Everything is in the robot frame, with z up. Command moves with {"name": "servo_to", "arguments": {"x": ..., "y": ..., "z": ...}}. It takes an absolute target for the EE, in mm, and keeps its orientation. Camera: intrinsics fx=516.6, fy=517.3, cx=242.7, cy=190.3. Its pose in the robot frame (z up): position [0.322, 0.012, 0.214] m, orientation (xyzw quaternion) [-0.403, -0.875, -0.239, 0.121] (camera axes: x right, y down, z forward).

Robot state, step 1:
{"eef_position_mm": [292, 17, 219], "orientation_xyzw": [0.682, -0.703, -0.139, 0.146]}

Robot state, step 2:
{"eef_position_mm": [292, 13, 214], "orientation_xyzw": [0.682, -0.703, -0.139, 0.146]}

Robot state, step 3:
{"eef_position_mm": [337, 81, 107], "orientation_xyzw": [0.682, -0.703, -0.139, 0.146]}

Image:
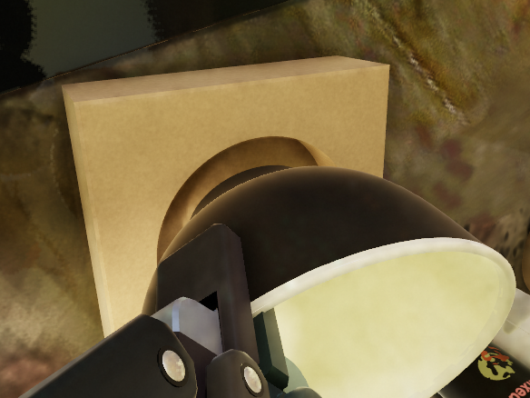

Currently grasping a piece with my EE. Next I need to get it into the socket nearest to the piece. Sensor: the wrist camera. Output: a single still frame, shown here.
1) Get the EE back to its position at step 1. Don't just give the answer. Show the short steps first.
Now at [337, 81, 107]
Move by [-45, -64, 112]
x: 337 - 45 = 292
y: 81 - 64 = 17
z: 107 + 112 = 219
Answer: {"name": "servo_to", "arguments": {"x": 292, "y": 17, "z": 219}}
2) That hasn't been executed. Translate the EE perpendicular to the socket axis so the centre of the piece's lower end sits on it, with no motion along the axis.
{"name": "servo_to", "arguments": {"x": 342, "y": 102, "z": 107}}
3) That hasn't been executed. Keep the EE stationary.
{"name": "servo_to", "arguments": {"x": 337, "y": 81, "z": 107}}
